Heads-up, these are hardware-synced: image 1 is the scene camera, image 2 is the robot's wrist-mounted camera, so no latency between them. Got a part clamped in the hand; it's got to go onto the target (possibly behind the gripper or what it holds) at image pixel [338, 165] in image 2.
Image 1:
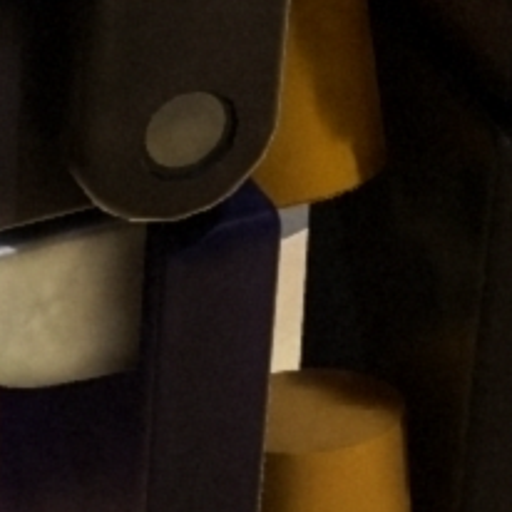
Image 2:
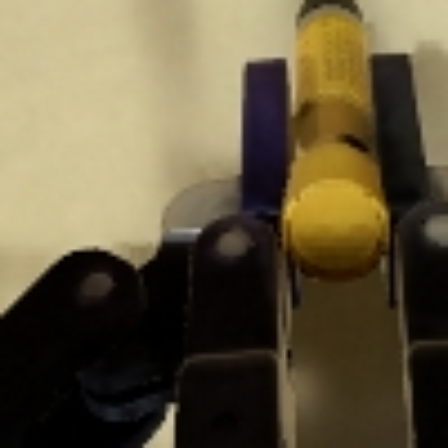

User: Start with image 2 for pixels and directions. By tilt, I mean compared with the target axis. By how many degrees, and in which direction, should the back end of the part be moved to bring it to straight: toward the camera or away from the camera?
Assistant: 9°, away from the camera

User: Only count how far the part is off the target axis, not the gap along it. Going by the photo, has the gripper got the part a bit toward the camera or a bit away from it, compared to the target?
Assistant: A bit toward the camera, 3.1 mm.

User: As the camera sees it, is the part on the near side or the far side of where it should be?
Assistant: the near side

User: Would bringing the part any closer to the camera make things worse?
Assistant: Yes

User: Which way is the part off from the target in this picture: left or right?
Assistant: left

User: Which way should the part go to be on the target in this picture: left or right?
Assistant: right

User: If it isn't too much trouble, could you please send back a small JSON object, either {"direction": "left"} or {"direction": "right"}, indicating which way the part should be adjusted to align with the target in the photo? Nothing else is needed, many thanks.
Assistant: {"direction": "right"}
